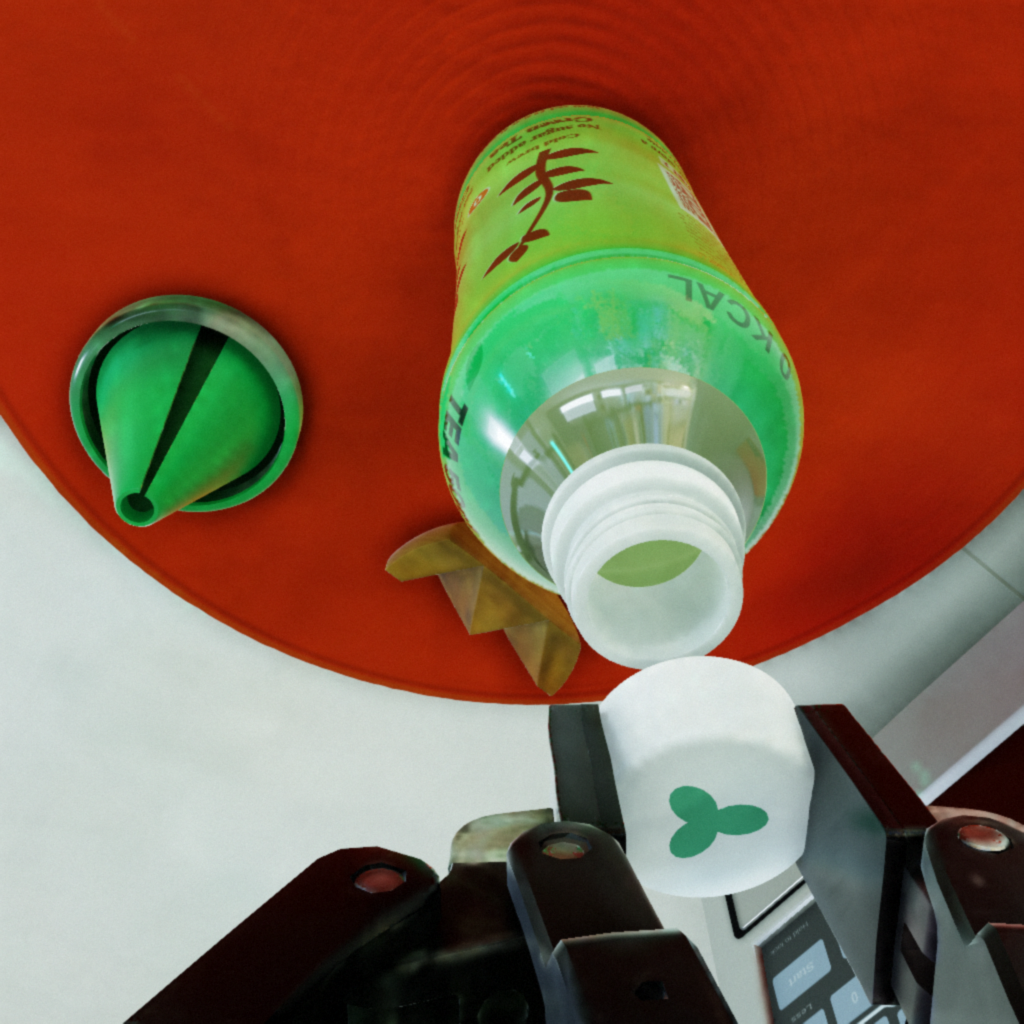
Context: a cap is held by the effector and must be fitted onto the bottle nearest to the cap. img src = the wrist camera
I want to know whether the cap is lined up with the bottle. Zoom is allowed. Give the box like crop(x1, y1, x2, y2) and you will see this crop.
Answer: crop(470, 480, 890, 900)
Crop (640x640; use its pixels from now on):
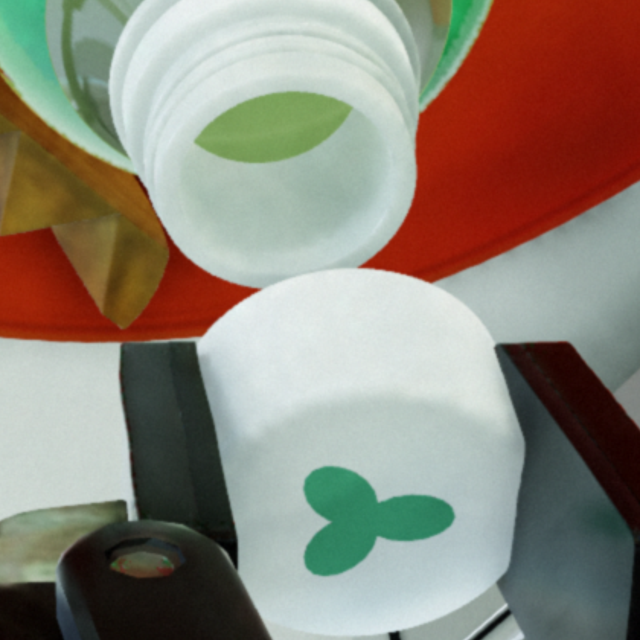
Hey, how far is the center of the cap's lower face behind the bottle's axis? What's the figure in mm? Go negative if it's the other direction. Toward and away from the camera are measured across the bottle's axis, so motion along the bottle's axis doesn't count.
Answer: 14.0
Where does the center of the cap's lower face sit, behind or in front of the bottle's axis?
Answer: behind
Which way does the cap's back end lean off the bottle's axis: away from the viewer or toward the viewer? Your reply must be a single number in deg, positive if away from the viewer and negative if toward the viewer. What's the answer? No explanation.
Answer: 1
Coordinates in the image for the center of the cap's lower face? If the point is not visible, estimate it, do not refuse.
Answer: (338, 393)
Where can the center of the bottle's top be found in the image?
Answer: (286, 186)
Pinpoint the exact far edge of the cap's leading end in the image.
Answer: (364, 509)
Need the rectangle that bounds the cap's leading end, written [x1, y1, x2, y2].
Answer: [175, 262, 501, 513]
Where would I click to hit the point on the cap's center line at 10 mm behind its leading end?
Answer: (355, 468)
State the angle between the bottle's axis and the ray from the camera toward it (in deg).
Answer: 35
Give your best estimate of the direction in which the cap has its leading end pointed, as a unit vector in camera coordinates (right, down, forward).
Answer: [-0.02, -0.51, 0.86]
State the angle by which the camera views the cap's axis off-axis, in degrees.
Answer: 42
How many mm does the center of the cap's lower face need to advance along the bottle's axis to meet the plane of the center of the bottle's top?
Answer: 14.6 mm
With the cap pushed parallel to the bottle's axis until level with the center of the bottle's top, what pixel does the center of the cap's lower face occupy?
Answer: (316, 298)
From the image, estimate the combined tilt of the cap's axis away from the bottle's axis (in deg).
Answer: 1
